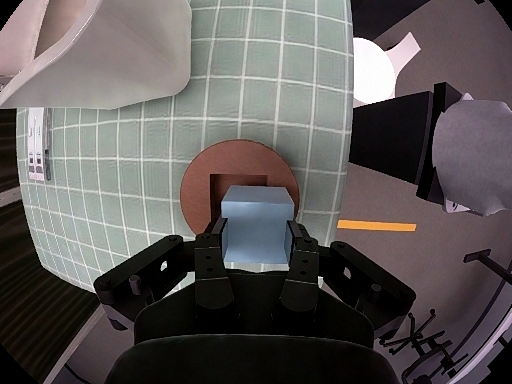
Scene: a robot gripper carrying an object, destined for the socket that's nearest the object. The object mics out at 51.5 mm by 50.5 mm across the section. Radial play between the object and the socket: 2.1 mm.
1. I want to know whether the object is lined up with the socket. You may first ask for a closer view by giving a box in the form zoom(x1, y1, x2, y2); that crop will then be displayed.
zoom(150, 140, 340, 330)
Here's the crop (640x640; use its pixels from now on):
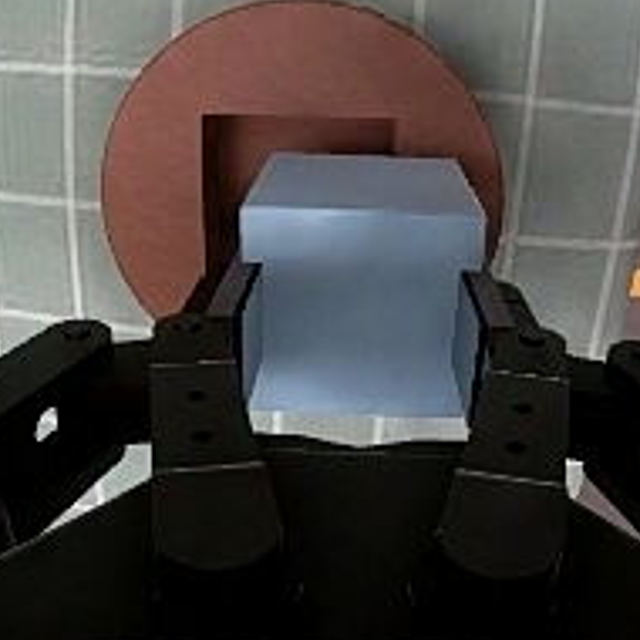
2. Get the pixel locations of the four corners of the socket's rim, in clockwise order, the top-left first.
(200, 113), (398, 118), (390, 298), (206, 291)
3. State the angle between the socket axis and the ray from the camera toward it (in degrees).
18 degrees
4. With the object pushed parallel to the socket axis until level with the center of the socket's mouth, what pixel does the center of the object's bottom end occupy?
(360, 237)
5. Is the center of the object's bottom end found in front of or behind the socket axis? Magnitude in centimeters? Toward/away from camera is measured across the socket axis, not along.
behind, 0.59 cm
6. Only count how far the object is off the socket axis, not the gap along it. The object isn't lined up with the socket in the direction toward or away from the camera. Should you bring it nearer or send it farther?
Nearer
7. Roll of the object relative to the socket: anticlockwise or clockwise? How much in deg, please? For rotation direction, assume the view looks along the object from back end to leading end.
0 degrees
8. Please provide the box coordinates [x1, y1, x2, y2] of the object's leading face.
[271, 151, 456, 323]
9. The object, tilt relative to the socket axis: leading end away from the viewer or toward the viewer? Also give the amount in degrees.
0 degrees
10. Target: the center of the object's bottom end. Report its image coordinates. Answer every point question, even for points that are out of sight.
(360, 241)
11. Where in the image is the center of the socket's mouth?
(297, 209)
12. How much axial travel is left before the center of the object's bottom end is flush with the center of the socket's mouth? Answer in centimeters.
Hard to tell from this far: roughly 0.00 to 0.70 cm. A closer look would settle it.
